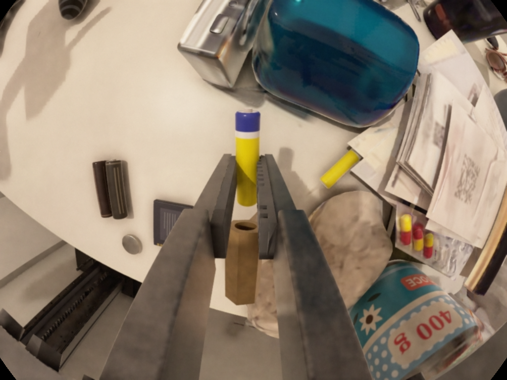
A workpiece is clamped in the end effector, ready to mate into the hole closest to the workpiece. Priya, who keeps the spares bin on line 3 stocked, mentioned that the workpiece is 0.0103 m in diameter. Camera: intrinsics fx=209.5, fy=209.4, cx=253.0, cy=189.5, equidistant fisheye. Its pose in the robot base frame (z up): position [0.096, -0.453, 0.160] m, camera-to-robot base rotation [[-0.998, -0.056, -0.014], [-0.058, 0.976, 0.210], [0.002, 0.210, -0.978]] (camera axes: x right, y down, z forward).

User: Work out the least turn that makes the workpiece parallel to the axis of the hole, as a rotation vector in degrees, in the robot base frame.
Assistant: [17, 0, -3]
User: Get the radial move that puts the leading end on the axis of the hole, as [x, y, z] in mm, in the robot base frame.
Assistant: [0.2, 0.0, 2.2]
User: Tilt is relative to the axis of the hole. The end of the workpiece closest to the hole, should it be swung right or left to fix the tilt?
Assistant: It should be swung left.
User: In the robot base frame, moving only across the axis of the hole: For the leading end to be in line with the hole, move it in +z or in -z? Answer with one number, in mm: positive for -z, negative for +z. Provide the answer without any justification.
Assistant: -2.2
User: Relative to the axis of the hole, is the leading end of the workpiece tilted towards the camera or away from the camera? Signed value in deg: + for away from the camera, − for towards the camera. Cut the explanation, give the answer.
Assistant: 17
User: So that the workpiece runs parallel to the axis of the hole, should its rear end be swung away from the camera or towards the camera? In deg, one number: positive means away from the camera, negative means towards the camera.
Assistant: 17
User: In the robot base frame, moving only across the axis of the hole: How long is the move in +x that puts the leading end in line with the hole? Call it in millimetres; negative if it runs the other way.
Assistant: 0.2
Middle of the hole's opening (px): [245, 225]
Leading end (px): [247, 201]
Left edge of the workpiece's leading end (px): [236, 201]
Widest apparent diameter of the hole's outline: 22 px
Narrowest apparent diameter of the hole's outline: 8 px
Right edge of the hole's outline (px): [256, 226]
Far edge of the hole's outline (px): [245, 221]
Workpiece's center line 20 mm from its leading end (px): [247, 163]
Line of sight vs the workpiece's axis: 57 degrees
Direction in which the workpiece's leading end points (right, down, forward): [-0.01, 0.87, 0.49]
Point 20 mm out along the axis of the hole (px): [247, 185]
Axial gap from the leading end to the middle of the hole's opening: 11.7 mm
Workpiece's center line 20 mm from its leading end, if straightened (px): [249, 160]
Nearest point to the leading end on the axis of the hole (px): [246, 203]
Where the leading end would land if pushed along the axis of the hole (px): [246, 224]
